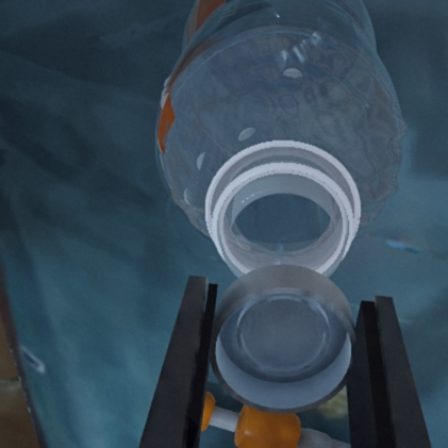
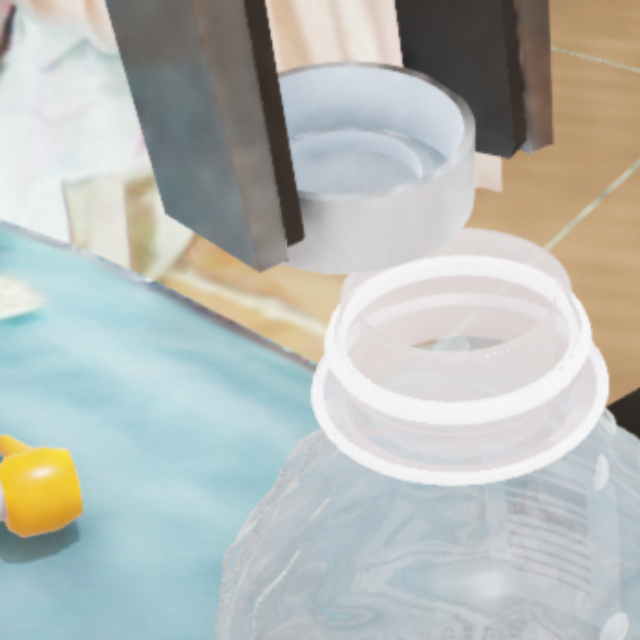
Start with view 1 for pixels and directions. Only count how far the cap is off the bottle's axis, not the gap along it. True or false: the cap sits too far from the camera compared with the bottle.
True
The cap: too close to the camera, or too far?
Too far
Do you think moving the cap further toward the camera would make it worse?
No
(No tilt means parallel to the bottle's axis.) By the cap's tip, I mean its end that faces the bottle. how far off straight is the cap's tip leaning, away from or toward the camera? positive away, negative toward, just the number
+3.8°
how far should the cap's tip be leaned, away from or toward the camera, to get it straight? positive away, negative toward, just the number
-3.8°
